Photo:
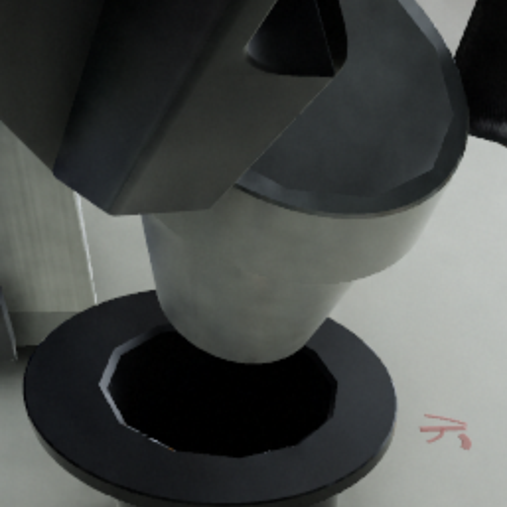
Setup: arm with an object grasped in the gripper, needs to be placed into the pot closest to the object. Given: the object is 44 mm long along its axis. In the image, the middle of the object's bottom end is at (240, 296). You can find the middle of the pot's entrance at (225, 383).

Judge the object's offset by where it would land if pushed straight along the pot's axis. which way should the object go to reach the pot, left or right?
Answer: left
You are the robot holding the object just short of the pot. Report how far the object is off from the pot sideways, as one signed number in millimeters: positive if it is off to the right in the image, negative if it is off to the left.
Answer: +2 mm
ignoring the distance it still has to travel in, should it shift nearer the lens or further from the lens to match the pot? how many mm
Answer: further from the lens, 1 mm
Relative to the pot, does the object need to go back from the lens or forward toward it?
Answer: Back from the lens, 1 mm.
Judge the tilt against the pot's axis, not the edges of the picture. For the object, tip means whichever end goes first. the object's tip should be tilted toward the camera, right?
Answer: yes
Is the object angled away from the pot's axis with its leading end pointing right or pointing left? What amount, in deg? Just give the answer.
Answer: left, 7.4°
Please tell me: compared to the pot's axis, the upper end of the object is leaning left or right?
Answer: right
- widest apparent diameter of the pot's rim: 227 px
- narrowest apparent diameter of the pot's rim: 131 px
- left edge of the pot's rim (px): (105, 379)
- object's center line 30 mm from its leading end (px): (275, 153)
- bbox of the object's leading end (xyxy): [154, 228, 318, 365]
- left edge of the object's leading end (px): (153, 284)
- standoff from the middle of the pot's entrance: 16 mm
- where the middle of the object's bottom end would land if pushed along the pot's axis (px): (244, 390)
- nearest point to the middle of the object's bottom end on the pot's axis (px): (219, 288)
